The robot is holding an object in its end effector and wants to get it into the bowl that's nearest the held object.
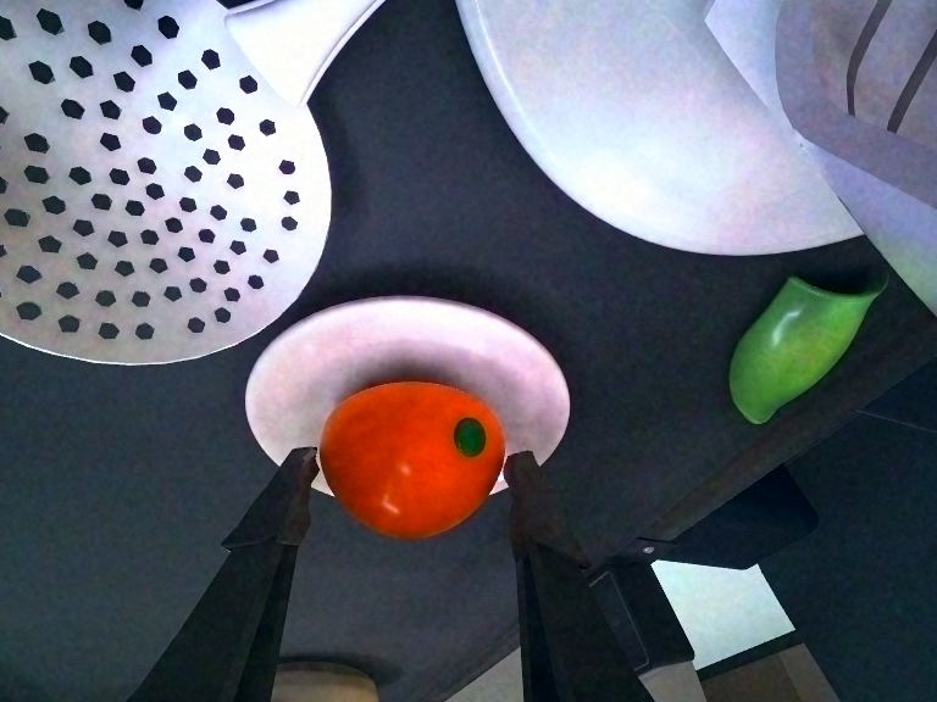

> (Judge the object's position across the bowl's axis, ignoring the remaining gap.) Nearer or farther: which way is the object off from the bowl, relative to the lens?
Farther

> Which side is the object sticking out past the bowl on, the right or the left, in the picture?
right
